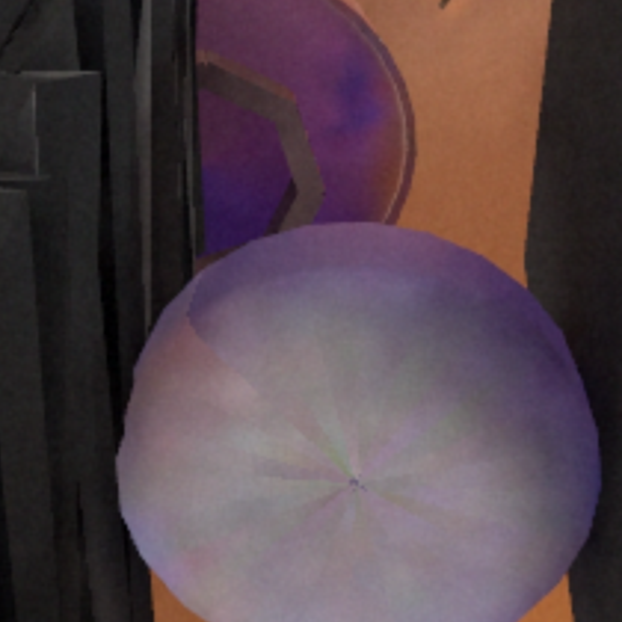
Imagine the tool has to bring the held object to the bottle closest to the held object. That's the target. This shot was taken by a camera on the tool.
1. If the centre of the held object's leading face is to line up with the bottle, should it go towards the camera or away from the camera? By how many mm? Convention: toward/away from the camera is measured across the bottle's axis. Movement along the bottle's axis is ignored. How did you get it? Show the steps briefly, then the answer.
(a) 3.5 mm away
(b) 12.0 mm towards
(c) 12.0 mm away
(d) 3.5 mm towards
Leading end at (359, 405), bottle at (198, 187)
Gap along the axis ≈ 23.2 mm
Pushed straight on, it lands at (314, 233)
Its miss has a component of 62.2 px away from the camera
Scale that way ≈ 17.83 px/mm
Offset = 62.2 / 17.83 = 3.5 mm
Answer: d
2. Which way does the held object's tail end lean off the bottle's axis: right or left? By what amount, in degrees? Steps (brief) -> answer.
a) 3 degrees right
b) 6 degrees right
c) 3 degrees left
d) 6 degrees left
Leading end at (359, 405)
10 mm back along its center line: (357, 514)
If it were straight, that would be at (389, 523)
The difference has a component of 30.5 px left
At about 29.3 px/mm, that's 30.5 / 29.3 = 1.0 mm
Its tail end leans asin(1.0 / 10) = 6° that way, so its leading end points right
Answer: d
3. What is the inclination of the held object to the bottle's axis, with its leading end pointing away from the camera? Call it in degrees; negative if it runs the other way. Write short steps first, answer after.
Leading end at (359, 405)
10 mm back along its center line: (357, 514)
If it were straight, that would be at (389, 523)
The difference has a component of 12.7 px towards the camera
At about 26.45 px/mm, that's 12.7 / 26.45 = 0.5 mm
Its tail end leans asin(0.5 / 10) = 3° that way, so its leading end points away from the camera
Answer: 3
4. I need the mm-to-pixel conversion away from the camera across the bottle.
18.1
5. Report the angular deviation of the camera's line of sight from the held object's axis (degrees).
22 degrees
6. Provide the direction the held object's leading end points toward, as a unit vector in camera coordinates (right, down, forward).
[0.00, -0.23, 0.97]
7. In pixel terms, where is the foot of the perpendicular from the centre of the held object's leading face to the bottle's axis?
(203, 347)
